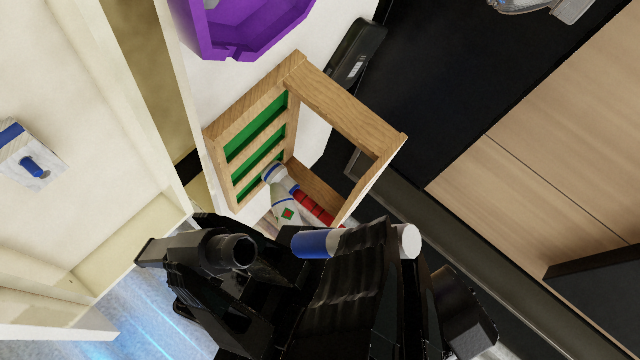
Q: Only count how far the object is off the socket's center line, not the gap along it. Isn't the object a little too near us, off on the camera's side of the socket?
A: Yes
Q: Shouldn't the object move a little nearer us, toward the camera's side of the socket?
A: No
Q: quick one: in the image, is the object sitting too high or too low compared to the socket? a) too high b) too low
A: a
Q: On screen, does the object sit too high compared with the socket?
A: Yes
